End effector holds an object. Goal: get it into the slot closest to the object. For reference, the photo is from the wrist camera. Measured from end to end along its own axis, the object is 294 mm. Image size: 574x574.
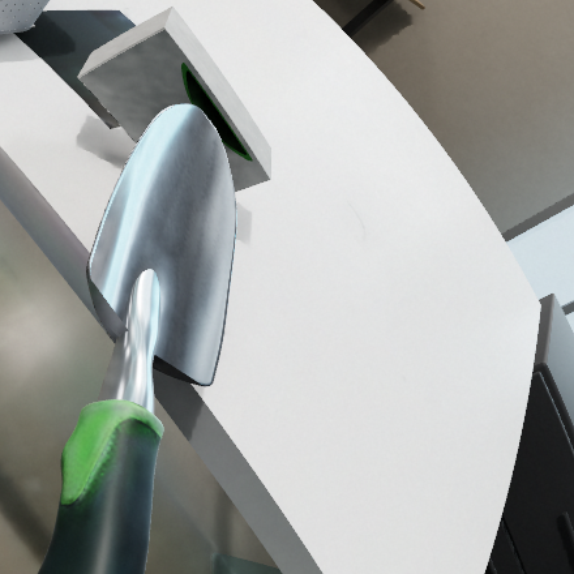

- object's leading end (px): (207, 118)
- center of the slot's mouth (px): (211, 116)
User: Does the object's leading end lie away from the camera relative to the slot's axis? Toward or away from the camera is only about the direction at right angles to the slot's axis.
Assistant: no
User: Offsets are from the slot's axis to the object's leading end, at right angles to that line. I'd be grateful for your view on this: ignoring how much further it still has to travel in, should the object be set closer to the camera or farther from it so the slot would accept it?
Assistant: farther
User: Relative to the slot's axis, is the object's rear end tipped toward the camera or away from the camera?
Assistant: away
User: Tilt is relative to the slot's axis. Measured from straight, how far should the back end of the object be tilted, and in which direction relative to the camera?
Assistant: 8°, toward the camera
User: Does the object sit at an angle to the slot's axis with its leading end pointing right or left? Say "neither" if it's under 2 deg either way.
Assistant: right
